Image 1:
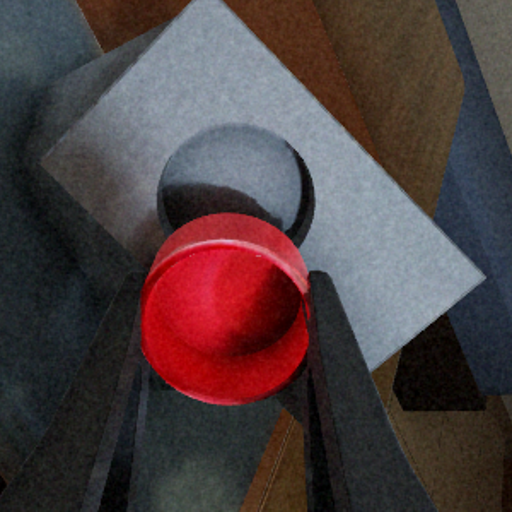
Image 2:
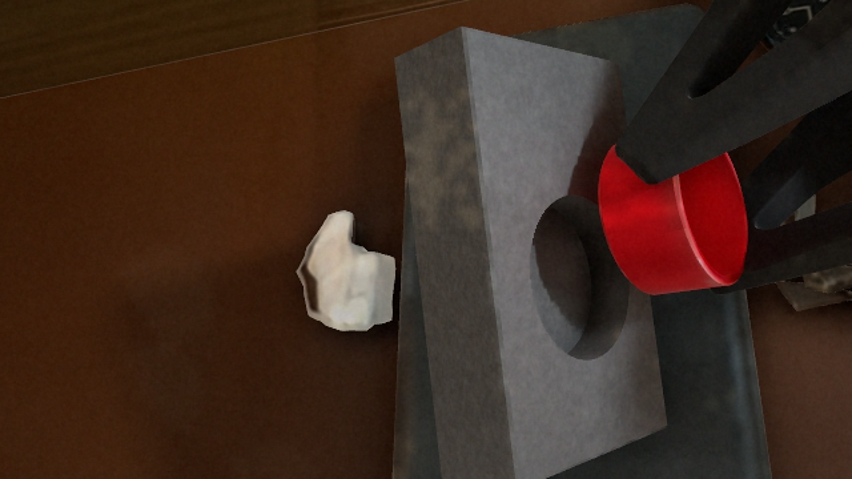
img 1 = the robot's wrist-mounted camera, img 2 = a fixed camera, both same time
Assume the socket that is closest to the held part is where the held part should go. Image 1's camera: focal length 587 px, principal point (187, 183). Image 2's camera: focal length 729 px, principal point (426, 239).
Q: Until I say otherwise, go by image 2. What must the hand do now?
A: Swing the held part's tail end 3.5° down in the image and 4.6° closer to the camera, pivoting on its leading end. Shift the held part 9.8 mm down in the image and 11.7 mm closer to the camera. Then push it straight in.
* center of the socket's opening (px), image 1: (235, 202)
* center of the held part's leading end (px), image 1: (228, 286)
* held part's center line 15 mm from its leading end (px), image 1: (226, 325)
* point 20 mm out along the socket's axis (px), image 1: (234, 227)
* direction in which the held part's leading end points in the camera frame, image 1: [0.10, -0.27, 0.96]
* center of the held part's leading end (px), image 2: (637, 218)
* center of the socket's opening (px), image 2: (583, 276)
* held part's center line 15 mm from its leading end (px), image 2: (712, 201)
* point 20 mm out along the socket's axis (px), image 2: (680, 266)
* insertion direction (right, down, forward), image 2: [-0.67, 0.13, 0.73]
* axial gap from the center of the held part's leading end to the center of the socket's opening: 6.3 mm
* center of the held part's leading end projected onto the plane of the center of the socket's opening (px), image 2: (609, 222)
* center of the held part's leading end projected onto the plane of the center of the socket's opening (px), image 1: (229, 275)
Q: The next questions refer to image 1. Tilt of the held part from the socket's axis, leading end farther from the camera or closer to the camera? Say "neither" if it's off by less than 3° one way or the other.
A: closer
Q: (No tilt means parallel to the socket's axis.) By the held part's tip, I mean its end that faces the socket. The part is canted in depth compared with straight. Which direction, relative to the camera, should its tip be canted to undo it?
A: Away from the camera
